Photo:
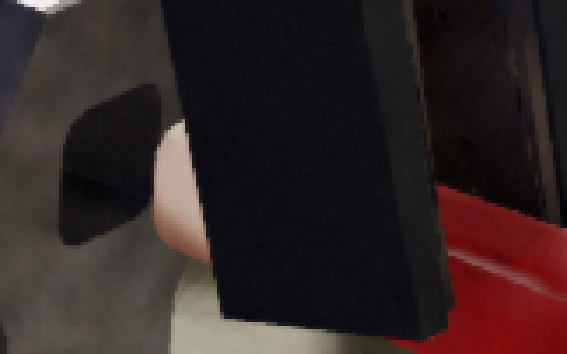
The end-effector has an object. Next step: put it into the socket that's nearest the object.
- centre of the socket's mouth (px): [110, 165]
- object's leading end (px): [171, 172]
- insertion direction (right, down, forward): [-0.78, -0.31, 0.54]
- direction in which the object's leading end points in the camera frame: [-0.79, -0.30, 0.54]
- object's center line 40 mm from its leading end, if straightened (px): [492, 300]
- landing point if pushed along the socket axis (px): [124, 153]
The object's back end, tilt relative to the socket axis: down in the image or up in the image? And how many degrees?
up, 0.8 degrees
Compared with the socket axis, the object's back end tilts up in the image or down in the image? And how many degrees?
up, 0.8 degrees
